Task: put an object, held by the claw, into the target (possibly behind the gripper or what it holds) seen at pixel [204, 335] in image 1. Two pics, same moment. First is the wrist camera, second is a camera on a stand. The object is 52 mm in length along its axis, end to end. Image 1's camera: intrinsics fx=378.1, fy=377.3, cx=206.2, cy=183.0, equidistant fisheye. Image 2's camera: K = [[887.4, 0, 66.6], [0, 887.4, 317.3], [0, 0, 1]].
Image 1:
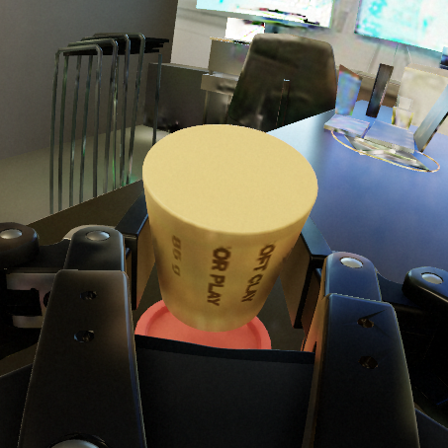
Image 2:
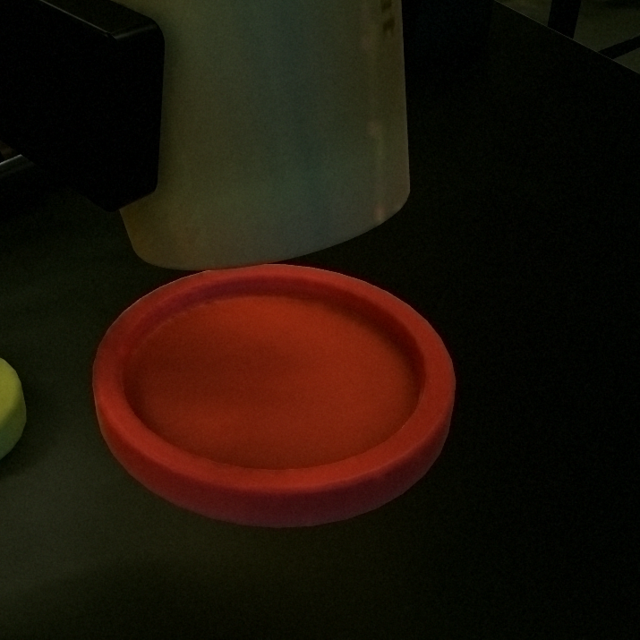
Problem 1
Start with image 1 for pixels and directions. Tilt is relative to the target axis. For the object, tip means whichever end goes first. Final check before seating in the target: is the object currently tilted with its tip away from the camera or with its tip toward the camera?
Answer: It is tilted with its tip 17° away from the camera.
